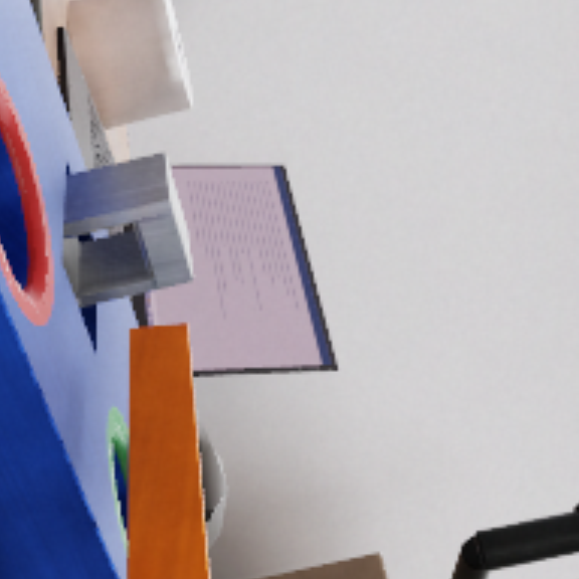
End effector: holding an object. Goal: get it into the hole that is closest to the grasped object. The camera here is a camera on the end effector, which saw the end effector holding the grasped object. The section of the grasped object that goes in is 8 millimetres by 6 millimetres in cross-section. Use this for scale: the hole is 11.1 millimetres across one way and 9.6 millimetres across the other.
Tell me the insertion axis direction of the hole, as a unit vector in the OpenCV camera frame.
[-0.08, -0.50, 0.86]
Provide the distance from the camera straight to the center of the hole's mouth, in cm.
16.2 cm
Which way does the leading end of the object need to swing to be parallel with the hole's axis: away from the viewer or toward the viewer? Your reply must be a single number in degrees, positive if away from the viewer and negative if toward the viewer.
0
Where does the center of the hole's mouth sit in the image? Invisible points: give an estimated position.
(105, 259)
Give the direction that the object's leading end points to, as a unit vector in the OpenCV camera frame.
[-0.06, -0.50, 0.86]
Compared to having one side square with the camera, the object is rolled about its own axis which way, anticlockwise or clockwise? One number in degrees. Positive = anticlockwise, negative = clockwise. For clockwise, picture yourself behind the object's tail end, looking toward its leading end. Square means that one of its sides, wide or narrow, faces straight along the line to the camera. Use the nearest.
2
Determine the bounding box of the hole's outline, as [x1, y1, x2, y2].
[59, 224, 149, 292]
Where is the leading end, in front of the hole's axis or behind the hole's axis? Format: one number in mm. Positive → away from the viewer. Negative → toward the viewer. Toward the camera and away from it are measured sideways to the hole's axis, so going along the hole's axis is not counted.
-0.7
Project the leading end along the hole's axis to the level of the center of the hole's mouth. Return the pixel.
(153, 252)
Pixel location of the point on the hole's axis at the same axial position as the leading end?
(105, 345)
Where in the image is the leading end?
(160, 338)
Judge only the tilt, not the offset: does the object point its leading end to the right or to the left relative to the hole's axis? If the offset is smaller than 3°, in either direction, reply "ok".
ok
